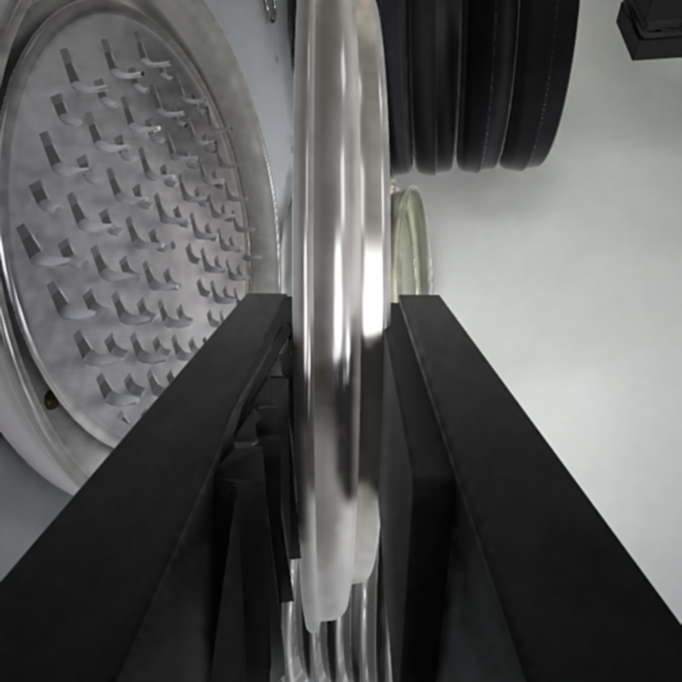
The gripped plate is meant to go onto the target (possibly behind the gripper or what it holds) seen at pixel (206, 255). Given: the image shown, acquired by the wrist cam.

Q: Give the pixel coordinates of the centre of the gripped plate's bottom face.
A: (313, 299)

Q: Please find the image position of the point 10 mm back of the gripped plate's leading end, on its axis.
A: (351, 299)

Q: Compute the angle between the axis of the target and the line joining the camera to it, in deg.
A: 65

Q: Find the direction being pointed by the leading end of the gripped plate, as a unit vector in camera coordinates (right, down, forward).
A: [-1.00, 0.00, -0.02]

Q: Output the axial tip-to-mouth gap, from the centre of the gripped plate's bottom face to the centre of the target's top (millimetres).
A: 33.1

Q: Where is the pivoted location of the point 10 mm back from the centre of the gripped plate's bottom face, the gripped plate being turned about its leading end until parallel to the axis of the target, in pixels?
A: (350, 299)

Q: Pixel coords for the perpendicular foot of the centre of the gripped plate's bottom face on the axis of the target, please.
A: (318, 252)

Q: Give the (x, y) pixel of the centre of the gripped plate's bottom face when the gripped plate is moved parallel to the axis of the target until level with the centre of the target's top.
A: (196, 300)

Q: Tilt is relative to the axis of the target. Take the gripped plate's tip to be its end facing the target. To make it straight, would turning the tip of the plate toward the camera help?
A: No

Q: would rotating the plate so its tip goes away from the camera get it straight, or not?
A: yes

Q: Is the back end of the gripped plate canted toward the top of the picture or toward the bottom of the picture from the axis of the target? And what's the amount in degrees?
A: 1° down

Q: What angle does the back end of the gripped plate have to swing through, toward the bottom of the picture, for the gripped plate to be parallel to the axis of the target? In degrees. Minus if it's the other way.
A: -1

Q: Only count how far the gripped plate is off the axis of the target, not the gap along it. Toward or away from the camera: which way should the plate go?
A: Away from the camera

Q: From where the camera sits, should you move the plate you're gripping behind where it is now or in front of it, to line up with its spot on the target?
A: Behind
